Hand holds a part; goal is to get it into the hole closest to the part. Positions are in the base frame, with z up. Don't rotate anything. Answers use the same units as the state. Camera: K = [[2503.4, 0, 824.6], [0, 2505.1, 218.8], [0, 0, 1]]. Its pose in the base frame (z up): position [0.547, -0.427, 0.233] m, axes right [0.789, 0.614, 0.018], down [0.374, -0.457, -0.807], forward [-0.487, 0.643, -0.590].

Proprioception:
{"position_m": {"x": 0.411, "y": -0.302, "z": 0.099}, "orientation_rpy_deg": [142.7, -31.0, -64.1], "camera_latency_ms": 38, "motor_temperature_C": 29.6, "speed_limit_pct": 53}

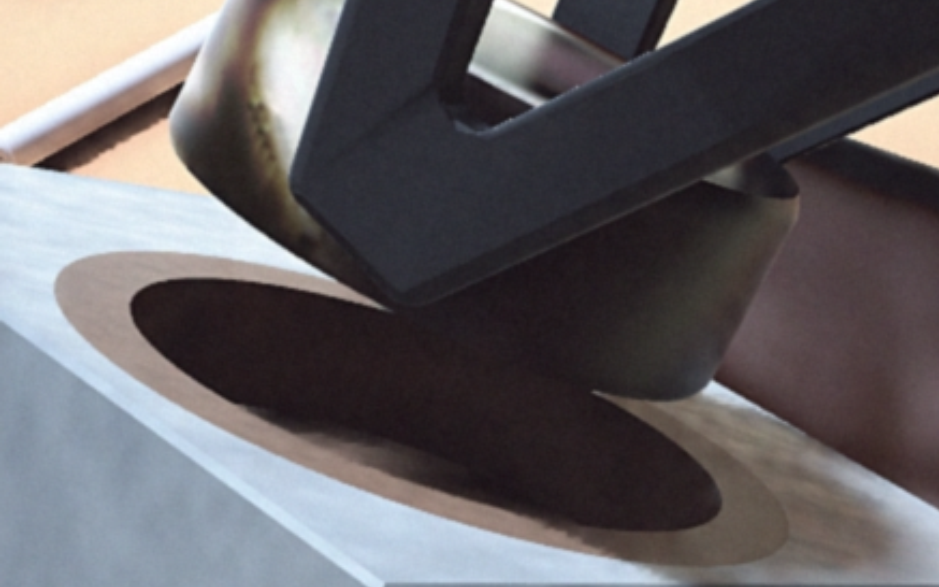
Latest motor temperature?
29.6 C
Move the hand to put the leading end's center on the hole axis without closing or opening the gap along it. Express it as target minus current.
{"x": 0.007, "y": -0.003, "z": 0.002}
